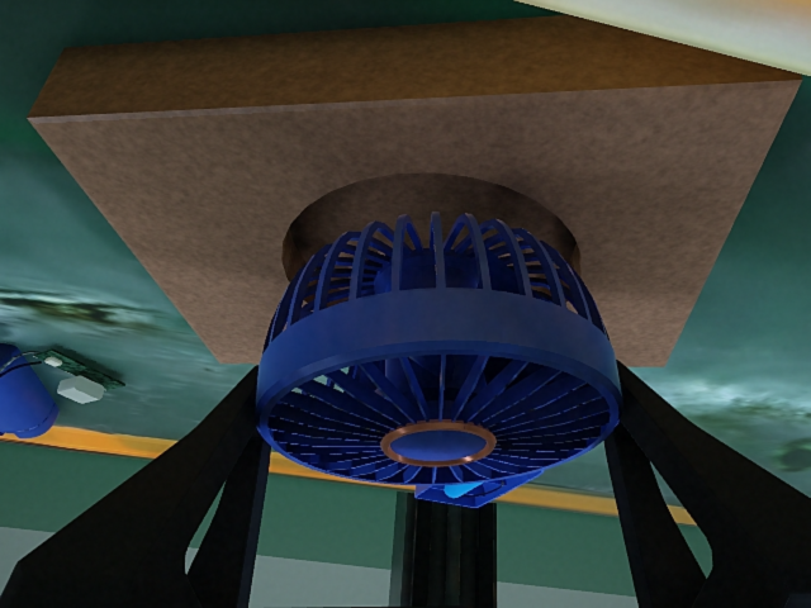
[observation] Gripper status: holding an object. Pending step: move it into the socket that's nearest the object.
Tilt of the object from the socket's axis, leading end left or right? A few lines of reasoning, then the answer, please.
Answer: Leading end at [431, 279]
30 mm back along its center line: [435, 378]
If it were straight, that would be at [425, 379]
The difference has a component of 9.6 px right
At about 4.03 px/mm, that's 9.6 / 4.03 = 2.4 mm
Its rear end leans asin(2.4 / 30) = 5° that way, so its leading end points left
So: Left

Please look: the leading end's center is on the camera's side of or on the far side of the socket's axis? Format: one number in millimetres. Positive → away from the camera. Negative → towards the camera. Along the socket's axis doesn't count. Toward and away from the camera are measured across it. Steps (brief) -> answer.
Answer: Leading end at [431, 279], socket at [429, 276]
Gap along the axis ≈ 4.4 mm
Pushed straight in, it lands at [432, 266]
Its miss has a component of 10.2 px towards the camera
Scale that way ≈ 2.05 px/mm
Offset = 10.2 / 2.05 = 5.0 mm
So: -5.0

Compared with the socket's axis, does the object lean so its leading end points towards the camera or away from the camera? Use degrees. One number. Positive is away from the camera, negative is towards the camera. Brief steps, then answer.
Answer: If it were straight, the object would be seen about 56° from end-on
It's seen about 55° from end-on
Its rear end leans 56 - 55 = 1° towards the camera, so its leading end points away from the camera
So: 1
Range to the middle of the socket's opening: 18.4 cm
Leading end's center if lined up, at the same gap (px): [428, 289]
